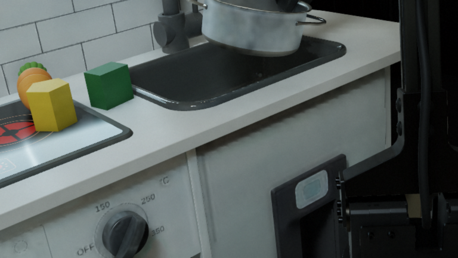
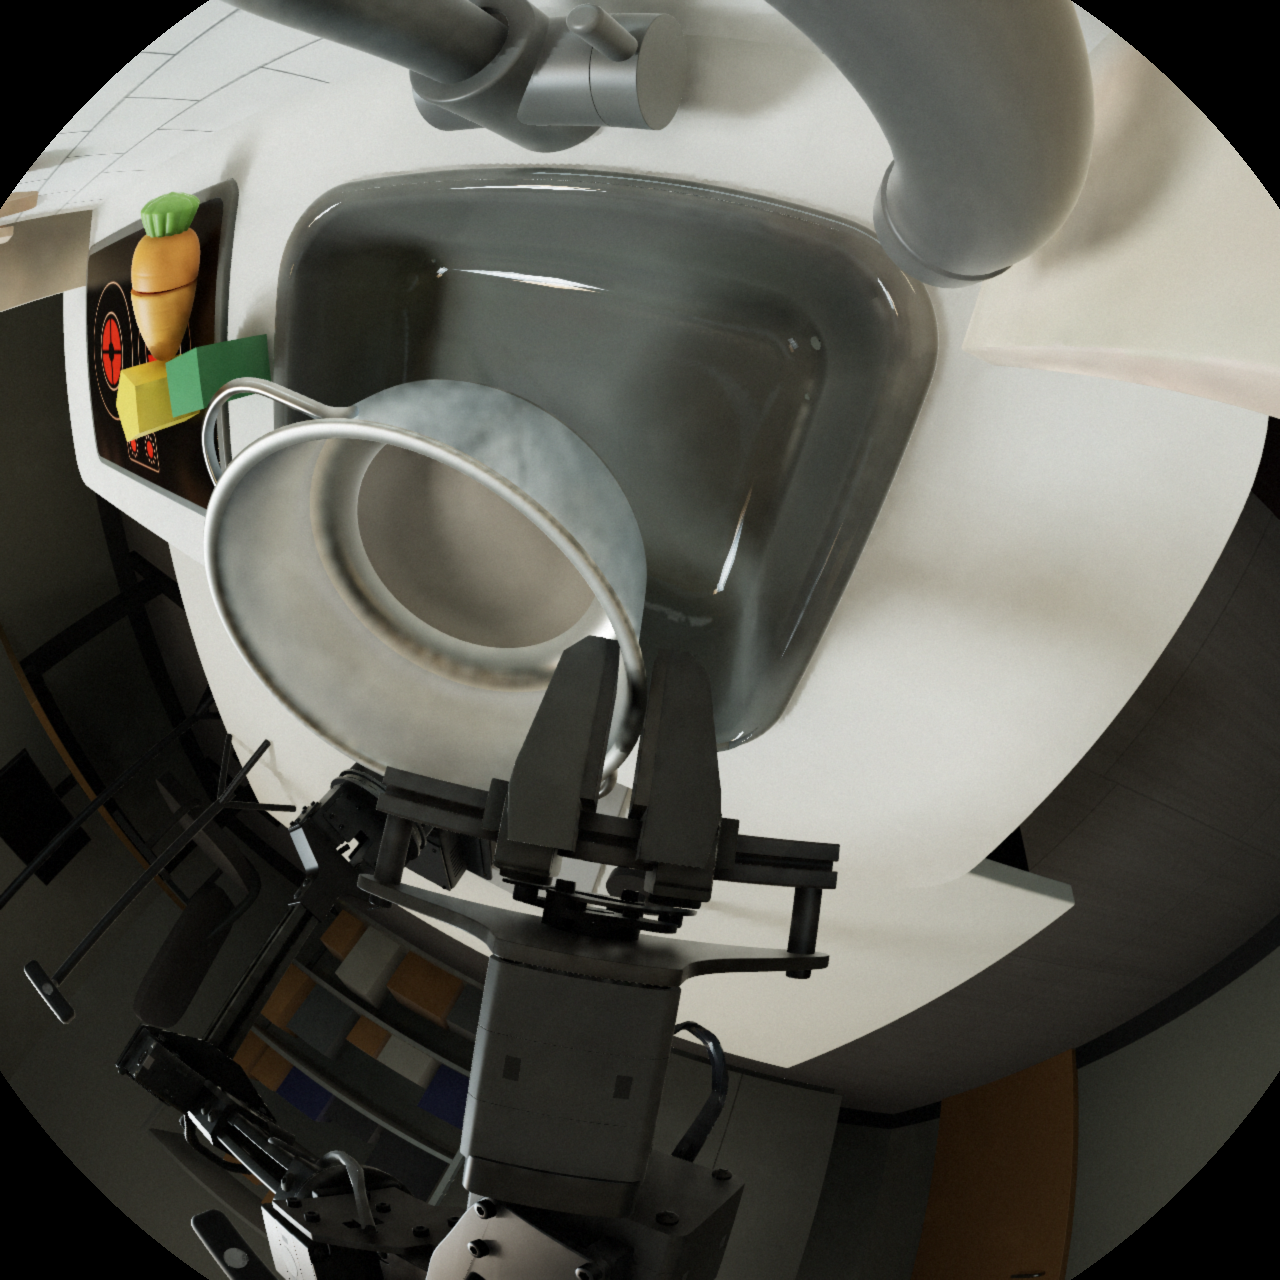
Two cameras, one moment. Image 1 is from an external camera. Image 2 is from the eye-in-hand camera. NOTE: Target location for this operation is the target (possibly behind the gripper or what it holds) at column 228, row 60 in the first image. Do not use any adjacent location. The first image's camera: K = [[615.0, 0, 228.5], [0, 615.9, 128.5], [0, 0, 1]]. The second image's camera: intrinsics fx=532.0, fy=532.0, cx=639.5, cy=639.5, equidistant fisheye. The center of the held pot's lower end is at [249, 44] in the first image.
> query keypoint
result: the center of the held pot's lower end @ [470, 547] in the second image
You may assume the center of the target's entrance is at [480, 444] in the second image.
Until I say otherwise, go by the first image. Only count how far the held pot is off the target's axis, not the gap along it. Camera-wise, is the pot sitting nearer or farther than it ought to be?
nearer

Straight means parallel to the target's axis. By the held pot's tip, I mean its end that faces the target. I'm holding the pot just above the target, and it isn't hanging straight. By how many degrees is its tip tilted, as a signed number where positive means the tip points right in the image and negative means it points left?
-15°

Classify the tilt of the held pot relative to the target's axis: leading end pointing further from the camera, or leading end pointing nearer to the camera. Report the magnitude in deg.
Nearer, 1°

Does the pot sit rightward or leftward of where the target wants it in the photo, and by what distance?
Rightward, 26 mm

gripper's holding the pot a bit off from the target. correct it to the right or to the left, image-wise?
to the left

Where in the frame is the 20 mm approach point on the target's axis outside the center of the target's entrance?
[226, 43]

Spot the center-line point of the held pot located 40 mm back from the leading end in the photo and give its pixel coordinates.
[255, 9]

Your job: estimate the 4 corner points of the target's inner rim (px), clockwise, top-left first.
[108, 74], [256, 27], [349, 46], [189, 107]

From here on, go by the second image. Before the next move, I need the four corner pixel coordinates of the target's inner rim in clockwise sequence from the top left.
[292, 207], [931, 273], [732, 760], [290, 564]

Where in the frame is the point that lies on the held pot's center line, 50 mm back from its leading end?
[395, 660]

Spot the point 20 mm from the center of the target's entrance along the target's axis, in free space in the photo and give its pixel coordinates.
[442, 458]

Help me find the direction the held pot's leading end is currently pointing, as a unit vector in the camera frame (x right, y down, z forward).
[0.14, -0.67, 0.73]

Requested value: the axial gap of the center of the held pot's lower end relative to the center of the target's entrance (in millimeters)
20 mm

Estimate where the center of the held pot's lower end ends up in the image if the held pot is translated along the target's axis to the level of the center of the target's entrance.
[504, 526]

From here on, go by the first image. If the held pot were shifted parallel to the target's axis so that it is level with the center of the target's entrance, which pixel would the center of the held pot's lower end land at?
[251, 61]

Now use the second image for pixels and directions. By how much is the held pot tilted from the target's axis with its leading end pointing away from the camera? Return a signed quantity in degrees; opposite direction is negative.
6

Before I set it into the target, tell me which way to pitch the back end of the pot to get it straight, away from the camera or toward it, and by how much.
Away from the camera by 6°
